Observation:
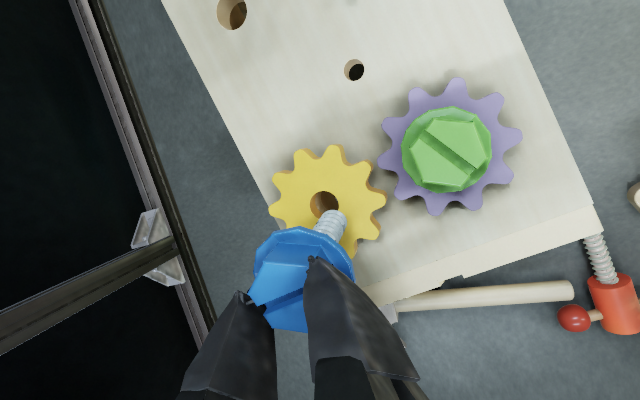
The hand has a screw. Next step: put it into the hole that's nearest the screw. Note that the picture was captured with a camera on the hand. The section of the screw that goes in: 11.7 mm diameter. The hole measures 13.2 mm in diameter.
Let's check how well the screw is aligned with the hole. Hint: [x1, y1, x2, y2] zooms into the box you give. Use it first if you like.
[280, 170, 390, 280]
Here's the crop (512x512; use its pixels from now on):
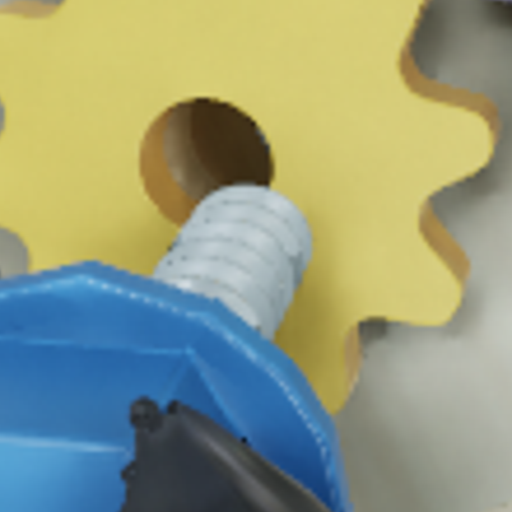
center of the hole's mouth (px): (205, 166)
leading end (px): (260, 235)
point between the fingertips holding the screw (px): (43, 508)
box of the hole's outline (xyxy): [139, 99, 272, 233]
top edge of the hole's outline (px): (205, 98)
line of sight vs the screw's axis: 27 deg
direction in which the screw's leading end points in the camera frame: [0.26, -0.34, 0.90]
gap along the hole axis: 3.1 mm
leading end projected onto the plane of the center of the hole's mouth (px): (267, 227)
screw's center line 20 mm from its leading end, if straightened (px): (206, 300)

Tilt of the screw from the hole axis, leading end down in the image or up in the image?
up

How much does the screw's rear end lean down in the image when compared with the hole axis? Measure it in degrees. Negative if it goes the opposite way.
8

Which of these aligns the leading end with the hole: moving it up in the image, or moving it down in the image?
up

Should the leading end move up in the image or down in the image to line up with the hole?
up

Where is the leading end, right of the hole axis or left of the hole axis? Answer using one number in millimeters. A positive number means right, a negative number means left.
6.2
